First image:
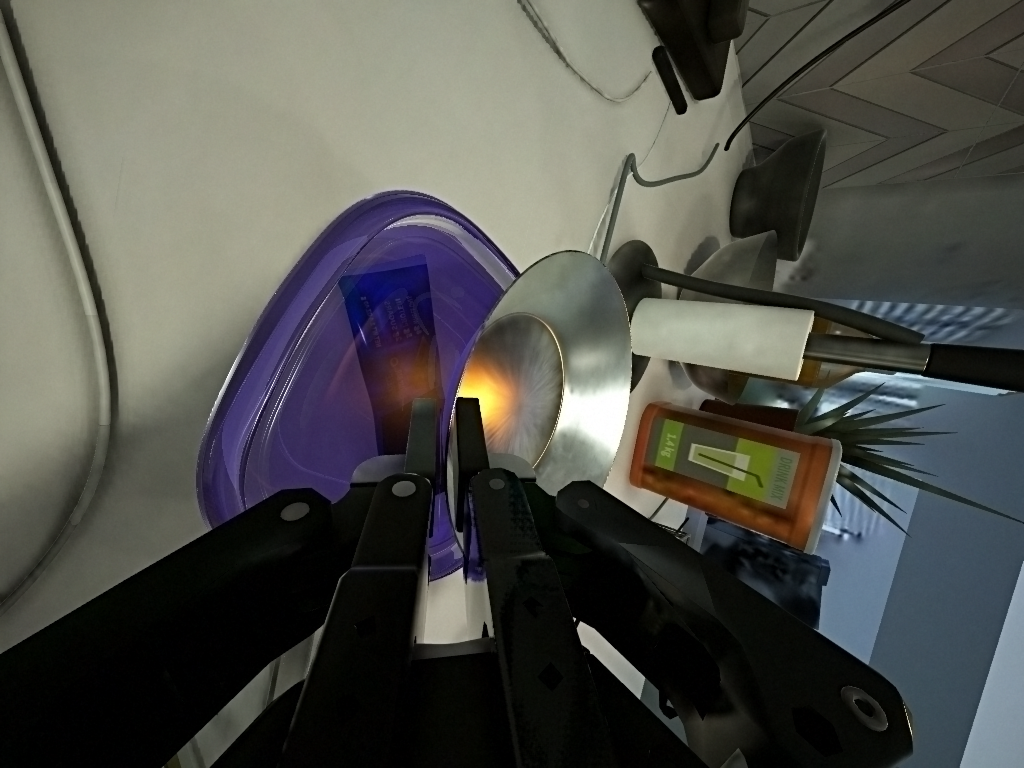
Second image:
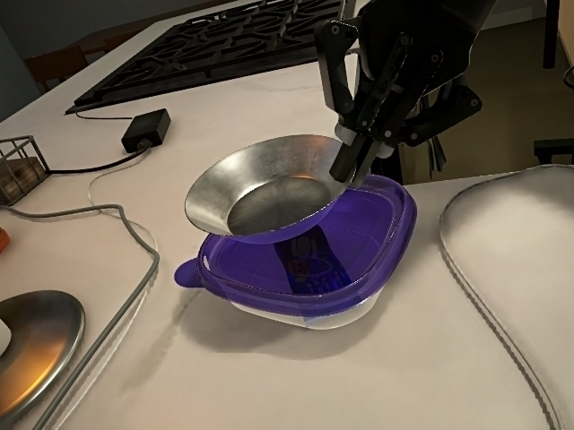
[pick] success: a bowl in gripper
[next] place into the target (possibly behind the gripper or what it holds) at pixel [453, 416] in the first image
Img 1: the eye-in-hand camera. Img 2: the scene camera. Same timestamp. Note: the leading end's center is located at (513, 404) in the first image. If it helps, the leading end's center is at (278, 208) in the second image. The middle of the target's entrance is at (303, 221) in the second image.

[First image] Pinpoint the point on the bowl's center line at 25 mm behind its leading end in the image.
(559, 417)
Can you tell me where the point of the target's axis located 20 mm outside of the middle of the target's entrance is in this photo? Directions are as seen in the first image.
(483, 428)
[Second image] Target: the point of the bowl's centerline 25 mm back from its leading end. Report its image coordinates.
(269, 182)
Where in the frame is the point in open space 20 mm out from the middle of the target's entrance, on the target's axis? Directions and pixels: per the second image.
(297, 201)
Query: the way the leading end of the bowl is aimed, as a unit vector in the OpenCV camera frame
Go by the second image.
[0.26, 0.78, 0.56]
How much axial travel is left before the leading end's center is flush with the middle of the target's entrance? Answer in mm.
23.9 mm
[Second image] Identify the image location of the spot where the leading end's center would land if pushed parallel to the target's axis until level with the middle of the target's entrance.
(286, 231)
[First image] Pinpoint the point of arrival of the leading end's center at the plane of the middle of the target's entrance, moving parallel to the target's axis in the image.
(477, 393)
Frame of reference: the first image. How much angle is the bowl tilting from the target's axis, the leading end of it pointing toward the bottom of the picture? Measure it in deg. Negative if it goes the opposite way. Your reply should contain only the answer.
1
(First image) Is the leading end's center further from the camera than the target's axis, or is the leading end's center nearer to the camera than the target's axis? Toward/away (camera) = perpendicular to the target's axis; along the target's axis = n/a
Further
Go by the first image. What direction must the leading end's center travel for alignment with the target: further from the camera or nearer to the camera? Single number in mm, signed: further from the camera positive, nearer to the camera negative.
-10.3
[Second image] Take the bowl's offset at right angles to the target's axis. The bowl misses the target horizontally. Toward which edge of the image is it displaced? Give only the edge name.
left
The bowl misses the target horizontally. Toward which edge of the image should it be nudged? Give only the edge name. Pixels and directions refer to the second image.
right
